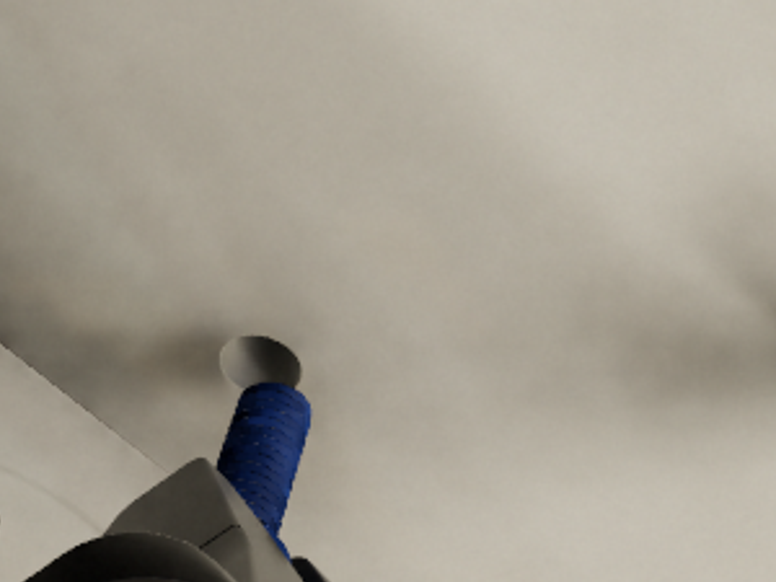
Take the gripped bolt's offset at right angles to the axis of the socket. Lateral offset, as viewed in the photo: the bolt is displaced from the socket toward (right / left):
Right

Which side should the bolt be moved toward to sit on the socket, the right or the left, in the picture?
left

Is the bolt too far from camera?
No

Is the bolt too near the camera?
Yes

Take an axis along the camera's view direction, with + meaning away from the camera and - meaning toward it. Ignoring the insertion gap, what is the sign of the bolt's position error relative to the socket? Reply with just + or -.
-
